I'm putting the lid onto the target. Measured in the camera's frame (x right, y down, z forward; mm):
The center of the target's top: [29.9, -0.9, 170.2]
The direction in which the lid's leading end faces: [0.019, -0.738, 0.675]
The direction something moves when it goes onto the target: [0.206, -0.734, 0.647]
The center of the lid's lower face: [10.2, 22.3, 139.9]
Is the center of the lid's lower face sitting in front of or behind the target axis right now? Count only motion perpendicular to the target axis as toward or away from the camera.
In front
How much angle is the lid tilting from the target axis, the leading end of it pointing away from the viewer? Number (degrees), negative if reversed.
+1
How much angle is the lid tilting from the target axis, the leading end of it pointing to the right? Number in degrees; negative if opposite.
-11
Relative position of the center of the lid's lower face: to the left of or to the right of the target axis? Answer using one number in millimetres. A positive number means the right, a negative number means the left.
-11.5
